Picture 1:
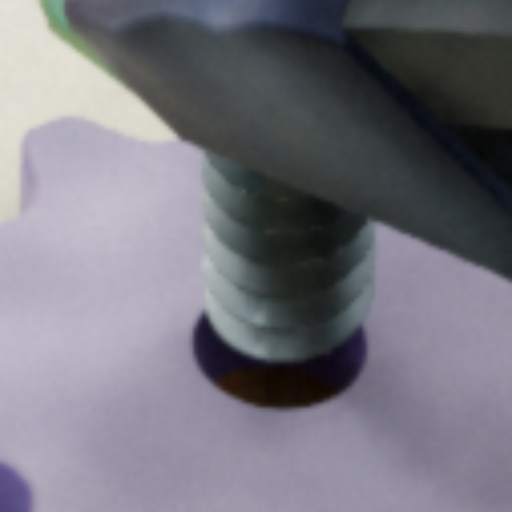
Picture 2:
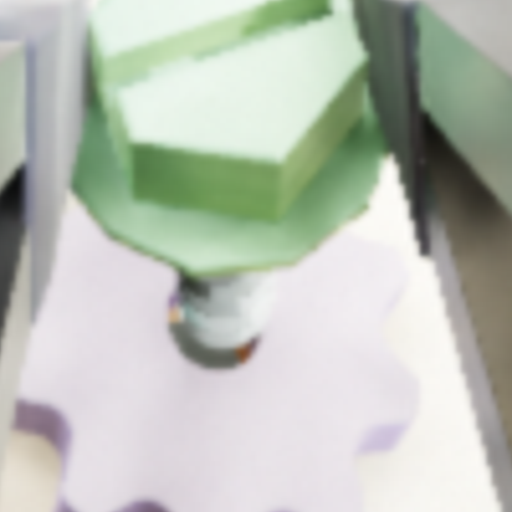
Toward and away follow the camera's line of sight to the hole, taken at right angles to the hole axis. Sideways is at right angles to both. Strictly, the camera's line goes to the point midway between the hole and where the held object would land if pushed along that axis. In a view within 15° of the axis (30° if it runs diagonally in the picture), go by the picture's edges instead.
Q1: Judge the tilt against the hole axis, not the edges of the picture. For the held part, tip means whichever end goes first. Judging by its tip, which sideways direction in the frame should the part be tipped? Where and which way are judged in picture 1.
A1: Left

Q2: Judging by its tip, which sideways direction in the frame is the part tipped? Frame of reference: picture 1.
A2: Right

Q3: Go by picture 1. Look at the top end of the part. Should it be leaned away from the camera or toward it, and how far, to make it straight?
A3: Away from the camera, 11 degrees
